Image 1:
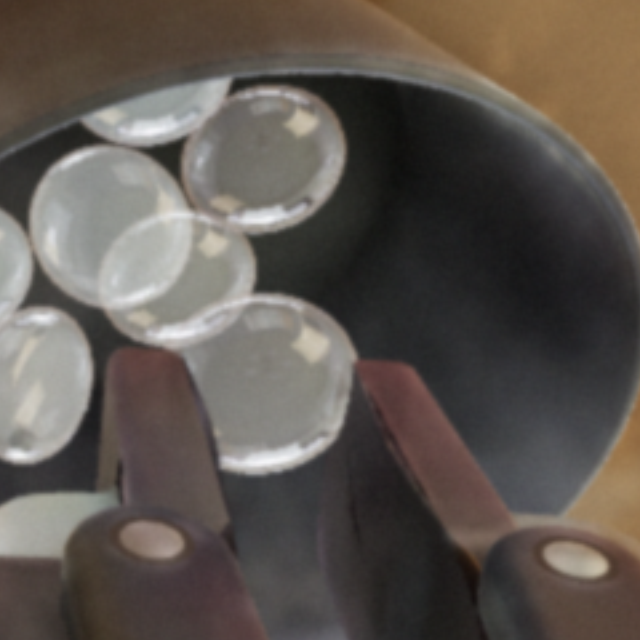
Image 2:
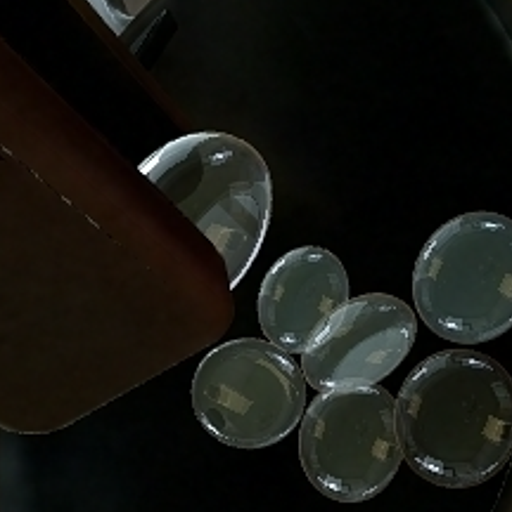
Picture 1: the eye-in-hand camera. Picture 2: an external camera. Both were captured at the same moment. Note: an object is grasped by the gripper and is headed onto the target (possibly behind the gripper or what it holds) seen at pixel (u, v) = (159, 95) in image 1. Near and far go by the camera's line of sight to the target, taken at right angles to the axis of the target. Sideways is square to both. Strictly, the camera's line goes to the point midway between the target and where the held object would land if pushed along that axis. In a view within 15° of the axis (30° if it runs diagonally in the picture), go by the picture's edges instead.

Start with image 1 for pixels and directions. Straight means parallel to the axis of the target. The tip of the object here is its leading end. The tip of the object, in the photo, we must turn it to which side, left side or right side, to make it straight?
left

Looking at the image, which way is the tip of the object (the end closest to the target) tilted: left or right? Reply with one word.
right

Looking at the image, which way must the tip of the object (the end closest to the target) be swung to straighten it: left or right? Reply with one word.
left

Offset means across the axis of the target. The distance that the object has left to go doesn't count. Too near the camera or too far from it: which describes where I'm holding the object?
Too far from it.

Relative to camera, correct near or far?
Near

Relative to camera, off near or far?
Far

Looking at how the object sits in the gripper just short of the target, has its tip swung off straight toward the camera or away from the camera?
Its tip has swung 10° away from the camera.
